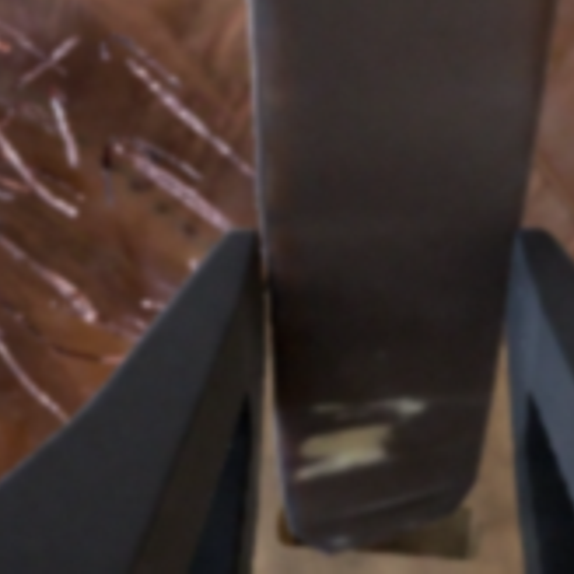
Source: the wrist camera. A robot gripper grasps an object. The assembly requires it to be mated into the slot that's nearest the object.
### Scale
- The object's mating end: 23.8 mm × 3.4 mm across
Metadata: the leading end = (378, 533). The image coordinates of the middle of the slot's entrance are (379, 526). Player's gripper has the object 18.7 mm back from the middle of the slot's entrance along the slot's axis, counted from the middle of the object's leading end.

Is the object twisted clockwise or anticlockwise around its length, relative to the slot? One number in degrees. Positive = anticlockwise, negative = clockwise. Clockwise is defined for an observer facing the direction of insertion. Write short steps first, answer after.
Across its leading end, its midline runs from (318, 550) to (437, 516)
Matched to the slot, that would run from (316, 528) to (441, 537)
So it's rolled about 21° anticlockwise
Answer: 21
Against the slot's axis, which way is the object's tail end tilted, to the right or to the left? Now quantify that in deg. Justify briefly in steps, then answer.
Leading end at (378, 533)
50 mm back along its center line: (388, 273)
If it were straight, that would be at (390, 230)
The difference has a component of 1.0 px to the left
At about 10.71 px/mm, that's 1.0 / 10.71 = 0.1 mm
Its tail end leans asin(0.1 / 50) = 0° that way
Answer: 0°
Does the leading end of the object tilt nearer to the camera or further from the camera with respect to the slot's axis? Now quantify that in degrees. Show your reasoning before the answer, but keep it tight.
If it were straight, the object would be seen about 32° from end-on
It's seen about 26° from end-on
Its tail end leans 32 - 26 = 6° nearer to the camera, so its leading end points further from the camera
Answer: 6° further
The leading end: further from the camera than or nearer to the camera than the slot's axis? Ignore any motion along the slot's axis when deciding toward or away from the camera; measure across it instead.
Nearer
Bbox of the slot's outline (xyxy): [276, 494, 482, 560]
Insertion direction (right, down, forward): [-0.02, 0.81, 0.59]
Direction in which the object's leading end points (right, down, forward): [-0.01, 0.74, 0.67]
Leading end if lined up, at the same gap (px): (383, 442)
